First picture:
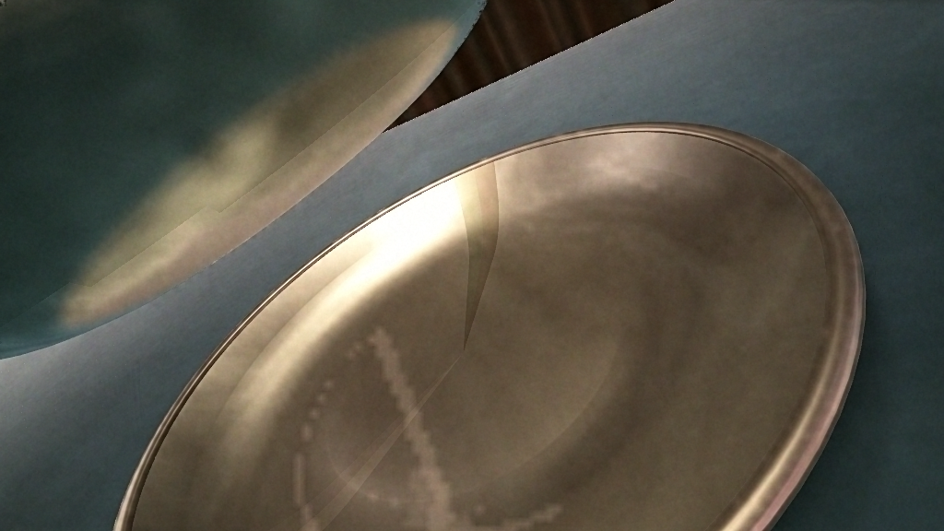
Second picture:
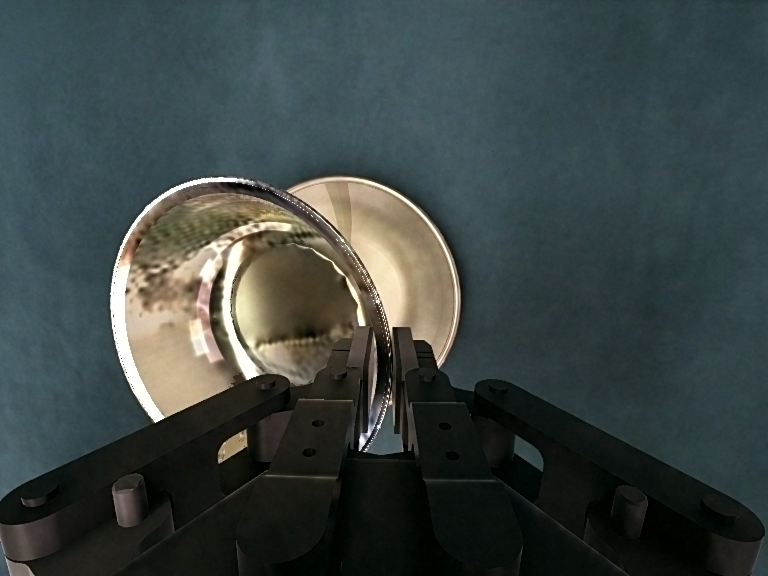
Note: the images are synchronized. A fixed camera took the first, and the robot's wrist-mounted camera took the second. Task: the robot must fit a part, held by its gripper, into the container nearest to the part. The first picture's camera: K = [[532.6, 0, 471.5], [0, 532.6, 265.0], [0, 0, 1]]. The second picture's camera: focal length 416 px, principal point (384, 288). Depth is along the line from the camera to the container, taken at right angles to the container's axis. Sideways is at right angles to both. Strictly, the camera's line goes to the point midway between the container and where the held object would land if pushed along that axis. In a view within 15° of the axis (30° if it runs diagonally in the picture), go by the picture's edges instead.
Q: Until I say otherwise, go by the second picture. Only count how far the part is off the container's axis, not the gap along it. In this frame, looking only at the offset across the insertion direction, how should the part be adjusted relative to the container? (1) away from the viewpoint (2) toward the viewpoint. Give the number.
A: 2
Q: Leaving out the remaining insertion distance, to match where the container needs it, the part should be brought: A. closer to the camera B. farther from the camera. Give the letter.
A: A
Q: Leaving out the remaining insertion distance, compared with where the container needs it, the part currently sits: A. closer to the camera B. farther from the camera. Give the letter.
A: B
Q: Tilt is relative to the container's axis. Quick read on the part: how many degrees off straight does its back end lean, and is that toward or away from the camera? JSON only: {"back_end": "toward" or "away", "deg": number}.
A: {"back_end": "away", "deg": 5}
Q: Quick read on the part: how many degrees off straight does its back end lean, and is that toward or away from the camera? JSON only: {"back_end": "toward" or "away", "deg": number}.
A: {"back_end": "away", "deg": 5}
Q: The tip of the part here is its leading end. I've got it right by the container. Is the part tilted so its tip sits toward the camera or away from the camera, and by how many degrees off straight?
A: Tip toward the camera, 5°
